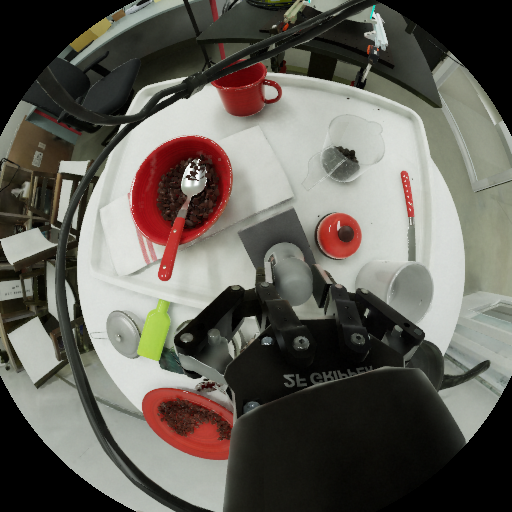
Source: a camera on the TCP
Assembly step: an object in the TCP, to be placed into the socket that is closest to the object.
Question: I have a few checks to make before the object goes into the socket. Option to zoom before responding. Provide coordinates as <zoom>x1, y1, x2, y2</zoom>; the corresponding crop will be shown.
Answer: <zoom>250, 220, 360, 330</zoom>
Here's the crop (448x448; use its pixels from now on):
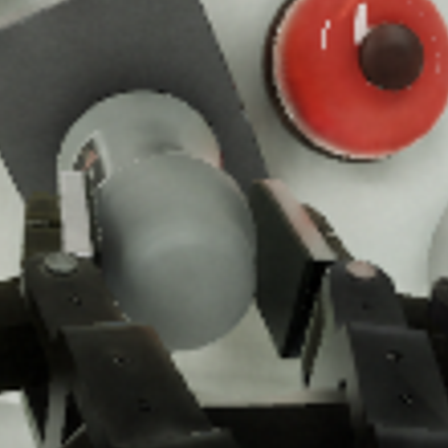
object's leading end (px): [138, 170]
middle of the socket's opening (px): [141, 169]
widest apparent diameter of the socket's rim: 164 px
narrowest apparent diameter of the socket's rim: 153 px
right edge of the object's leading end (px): [218, 159]
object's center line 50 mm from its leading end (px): [169, 249]
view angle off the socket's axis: 21°
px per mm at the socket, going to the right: 3.6
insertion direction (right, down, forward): [0.10, -0.32, 0.94]
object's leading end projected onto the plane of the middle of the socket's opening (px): [138, 162]
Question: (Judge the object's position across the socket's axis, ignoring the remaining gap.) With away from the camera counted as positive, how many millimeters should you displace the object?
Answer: 2 mm
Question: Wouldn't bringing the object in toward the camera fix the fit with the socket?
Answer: No
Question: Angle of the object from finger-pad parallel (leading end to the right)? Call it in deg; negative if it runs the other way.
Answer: 0
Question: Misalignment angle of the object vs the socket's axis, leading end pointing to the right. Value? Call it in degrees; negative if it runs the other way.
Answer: -6
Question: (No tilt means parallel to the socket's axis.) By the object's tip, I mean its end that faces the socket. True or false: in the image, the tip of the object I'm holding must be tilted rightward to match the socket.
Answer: True
